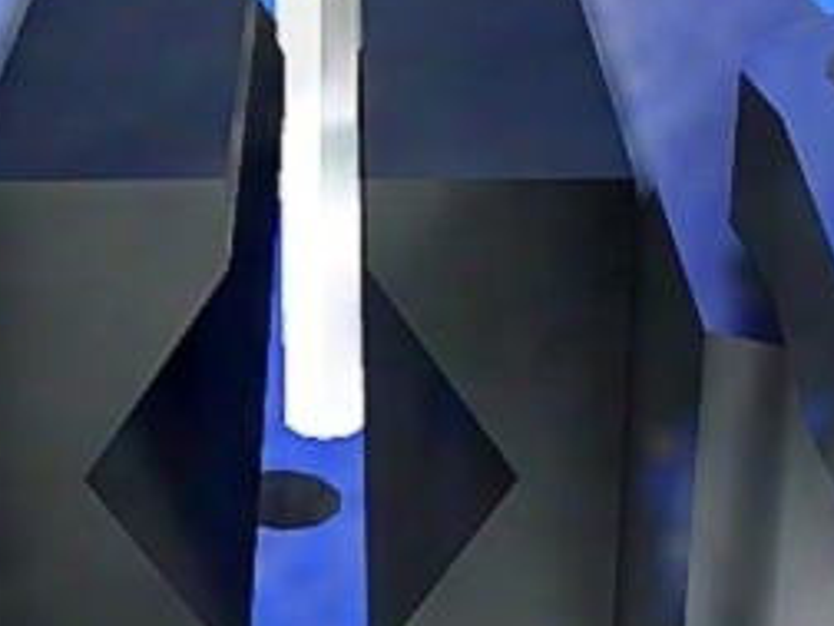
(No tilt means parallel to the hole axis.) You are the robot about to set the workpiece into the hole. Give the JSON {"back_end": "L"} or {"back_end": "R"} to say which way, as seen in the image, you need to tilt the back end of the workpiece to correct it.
{"back_end": "R"}
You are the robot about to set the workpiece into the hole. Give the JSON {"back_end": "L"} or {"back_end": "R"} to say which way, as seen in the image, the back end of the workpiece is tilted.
{"back_end": "L"}
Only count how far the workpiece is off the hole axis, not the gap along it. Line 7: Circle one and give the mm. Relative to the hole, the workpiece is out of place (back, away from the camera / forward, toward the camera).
Forward, toward the camera, 2 mm
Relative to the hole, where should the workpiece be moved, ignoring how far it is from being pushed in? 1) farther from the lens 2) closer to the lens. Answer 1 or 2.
1
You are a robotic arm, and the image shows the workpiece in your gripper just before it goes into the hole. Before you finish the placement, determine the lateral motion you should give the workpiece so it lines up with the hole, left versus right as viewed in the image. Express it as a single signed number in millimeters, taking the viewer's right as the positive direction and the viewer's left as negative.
-2 mm
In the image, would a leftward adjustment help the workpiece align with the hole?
Yes
